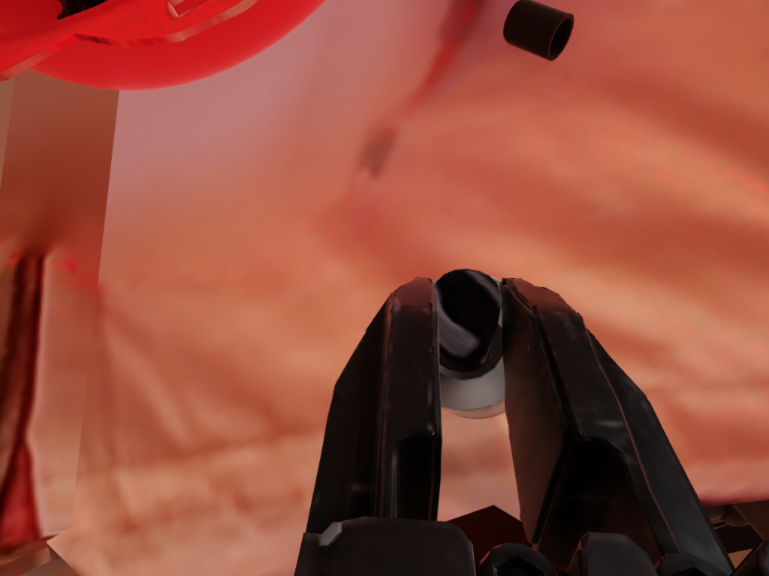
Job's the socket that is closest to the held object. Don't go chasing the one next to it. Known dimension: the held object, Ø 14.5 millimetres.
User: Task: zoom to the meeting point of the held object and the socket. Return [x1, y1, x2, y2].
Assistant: [300, 260, 520, 480]
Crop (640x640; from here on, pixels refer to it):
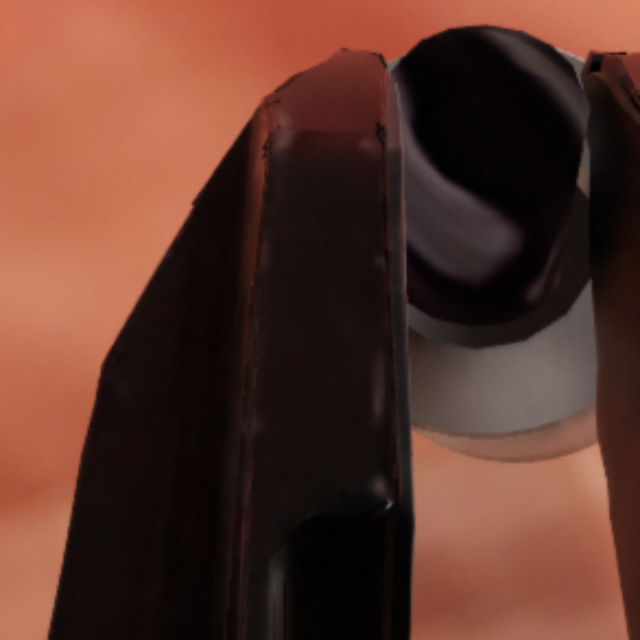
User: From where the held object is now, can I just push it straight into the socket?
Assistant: No. Swing the held object's top 12 deg to the left and 25 deg toward the bottom of the picture, pivoting on its leading end. Move the held object 3.4 mm toward the top of the picture. Then push it straight in.
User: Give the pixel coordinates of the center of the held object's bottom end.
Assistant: (470, 251)
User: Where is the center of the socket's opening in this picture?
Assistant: (476, 226)
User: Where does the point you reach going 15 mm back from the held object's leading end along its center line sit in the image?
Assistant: (483, 121)
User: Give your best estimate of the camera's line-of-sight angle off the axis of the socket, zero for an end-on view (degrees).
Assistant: 15
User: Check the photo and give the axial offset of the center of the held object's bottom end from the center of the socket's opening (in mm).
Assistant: 5.5
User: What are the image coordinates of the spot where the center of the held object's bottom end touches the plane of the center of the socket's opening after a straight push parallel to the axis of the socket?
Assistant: (478, 265)
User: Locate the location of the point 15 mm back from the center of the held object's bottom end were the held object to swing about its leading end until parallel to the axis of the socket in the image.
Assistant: (441, 204)
